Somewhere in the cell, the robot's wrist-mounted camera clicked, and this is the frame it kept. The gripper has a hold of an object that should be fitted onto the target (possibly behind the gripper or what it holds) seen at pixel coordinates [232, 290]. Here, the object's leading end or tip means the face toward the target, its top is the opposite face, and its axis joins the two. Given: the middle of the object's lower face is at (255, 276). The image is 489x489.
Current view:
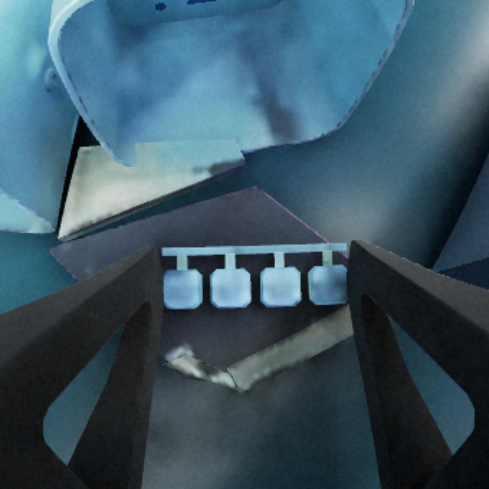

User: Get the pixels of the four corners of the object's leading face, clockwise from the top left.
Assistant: (163, 248), (345, 242), (347, 302), (164, 307)
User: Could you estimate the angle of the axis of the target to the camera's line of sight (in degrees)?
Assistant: 5°
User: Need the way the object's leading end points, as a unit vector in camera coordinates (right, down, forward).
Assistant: [0.02, 0.14, 0.99]
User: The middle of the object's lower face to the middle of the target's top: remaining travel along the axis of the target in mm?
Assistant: Can't tell exactly from nearly end-on: probably 4 to 16 mm. A side view would help.
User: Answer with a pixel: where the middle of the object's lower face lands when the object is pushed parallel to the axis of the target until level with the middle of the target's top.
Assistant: (253, 278)
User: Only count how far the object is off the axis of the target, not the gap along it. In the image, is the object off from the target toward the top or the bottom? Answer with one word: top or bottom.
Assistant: top
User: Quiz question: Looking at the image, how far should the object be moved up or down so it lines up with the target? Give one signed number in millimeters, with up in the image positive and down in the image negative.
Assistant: -4 mm
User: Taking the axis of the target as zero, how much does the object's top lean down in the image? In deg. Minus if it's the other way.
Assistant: 7
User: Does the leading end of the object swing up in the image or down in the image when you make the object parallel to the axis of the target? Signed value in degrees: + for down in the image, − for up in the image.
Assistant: 7
